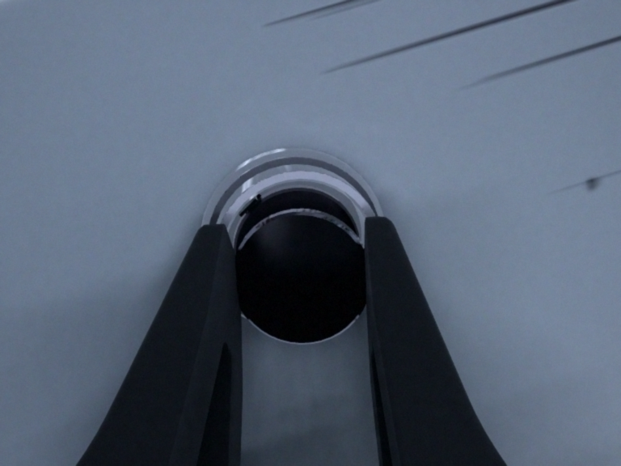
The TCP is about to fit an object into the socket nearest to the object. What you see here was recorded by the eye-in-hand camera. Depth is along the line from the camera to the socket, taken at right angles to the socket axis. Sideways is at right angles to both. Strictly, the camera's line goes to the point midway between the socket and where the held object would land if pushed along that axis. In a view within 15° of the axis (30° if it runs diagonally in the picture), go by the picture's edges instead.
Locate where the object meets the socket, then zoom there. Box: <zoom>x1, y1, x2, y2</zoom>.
<zoom>140, 70, 440, 370</zoom>
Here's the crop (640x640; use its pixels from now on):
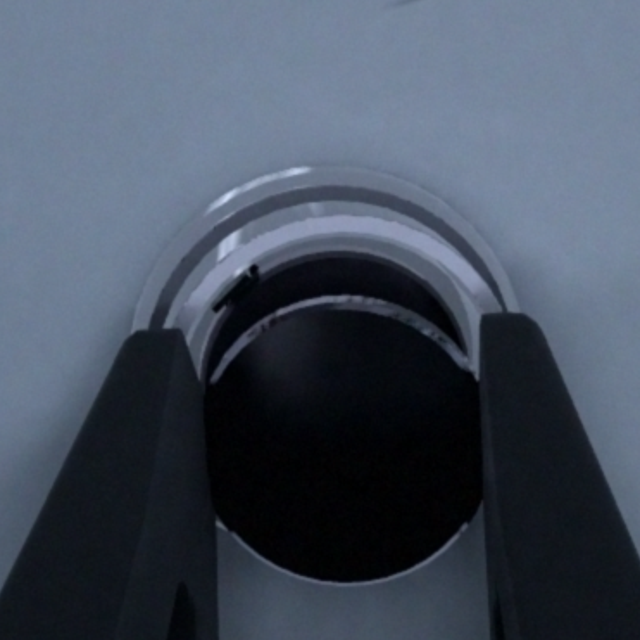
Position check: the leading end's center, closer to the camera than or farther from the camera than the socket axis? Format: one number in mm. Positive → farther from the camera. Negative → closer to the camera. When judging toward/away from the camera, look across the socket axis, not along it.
2
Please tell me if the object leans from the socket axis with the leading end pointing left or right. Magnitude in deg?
Right, 9 deg
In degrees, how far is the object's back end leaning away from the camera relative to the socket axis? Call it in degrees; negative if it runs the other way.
-5
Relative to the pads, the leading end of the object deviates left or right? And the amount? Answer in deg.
0 deg
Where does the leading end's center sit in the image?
(346, 434)
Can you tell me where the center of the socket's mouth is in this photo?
(340, 394)
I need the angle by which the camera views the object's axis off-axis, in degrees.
19 deg
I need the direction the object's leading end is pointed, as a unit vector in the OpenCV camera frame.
[0.03, -0.26, 0.97]
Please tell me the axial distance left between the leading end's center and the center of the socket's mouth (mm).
3 mm
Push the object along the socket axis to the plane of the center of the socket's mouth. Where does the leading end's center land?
(341, 421)
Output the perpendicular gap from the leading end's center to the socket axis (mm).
2 mm
